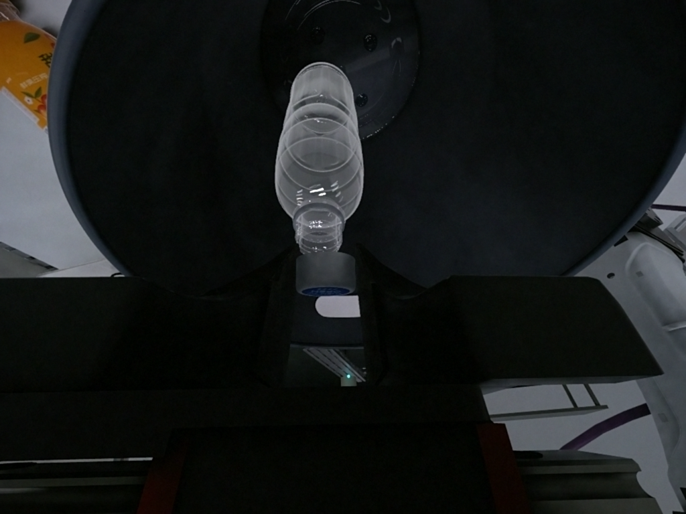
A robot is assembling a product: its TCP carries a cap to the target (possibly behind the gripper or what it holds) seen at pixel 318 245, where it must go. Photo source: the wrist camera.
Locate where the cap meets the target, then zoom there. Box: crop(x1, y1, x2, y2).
crop(280, 170, 410, 300)
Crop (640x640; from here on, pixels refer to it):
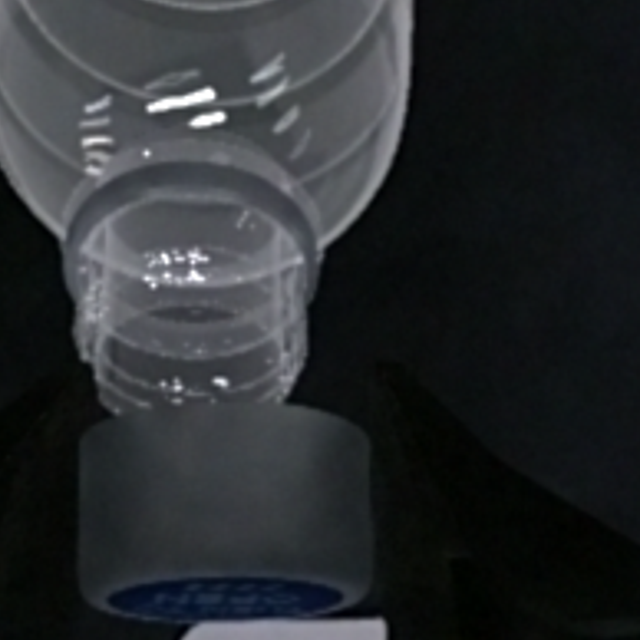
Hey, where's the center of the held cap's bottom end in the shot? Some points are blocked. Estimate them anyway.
(225, 448)
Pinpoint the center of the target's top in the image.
(190, 372)
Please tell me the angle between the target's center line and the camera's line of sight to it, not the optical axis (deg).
49.4°
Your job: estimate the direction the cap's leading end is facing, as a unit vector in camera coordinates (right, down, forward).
[-0.03, -0.95, 0.31]
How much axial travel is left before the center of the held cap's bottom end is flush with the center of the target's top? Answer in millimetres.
14 mm
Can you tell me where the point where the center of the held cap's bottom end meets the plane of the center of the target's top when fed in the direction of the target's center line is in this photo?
(224, 352)
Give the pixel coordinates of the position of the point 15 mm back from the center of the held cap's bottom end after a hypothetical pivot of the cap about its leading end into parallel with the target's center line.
(226, 568)
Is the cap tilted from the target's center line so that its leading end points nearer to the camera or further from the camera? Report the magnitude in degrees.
Nearer, 19.6°
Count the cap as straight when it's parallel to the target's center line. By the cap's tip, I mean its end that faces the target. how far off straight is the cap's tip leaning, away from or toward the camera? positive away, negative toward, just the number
-19.6°
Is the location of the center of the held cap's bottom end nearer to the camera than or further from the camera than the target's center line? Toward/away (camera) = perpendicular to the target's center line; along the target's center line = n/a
Nearer
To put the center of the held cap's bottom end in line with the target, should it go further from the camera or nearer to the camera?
Further
